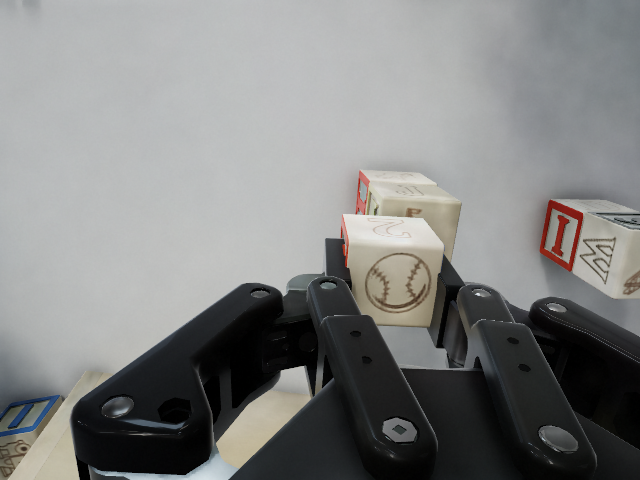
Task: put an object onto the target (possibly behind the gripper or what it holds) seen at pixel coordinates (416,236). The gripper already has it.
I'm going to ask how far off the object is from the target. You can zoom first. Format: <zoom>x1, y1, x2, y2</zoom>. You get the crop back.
<zoom>260, 80, 550, 370</zoom>
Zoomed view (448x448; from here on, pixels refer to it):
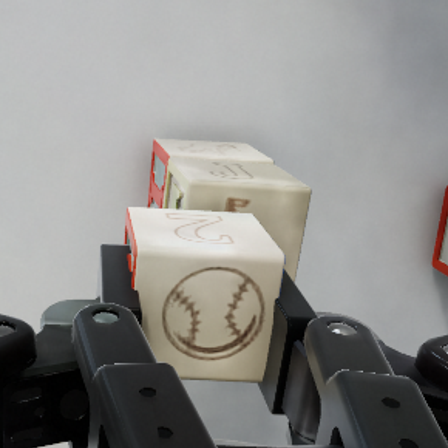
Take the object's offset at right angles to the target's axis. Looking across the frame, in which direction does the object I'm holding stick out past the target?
To the left.
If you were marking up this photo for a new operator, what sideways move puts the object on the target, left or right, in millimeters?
Right, 15 mm
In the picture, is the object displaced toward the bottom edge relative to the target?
Yes
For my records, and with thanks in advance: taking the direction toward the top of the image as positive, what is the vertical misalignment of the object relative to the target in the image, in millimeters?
-5 mm
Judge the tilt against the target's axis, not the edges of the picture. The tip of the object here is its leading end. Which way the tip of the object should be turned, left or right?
It should be turned to the left.
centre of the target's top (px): [242, 242]
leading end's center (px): [183, 266]
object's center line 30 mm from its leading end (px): [203, 319]
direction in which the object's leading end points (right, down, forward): [-0.02, -0.34, 0.94]
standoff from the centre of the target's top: 3 mm
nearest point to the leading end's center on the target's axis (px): [245, 245]
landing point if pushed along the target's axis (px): [181, 263]
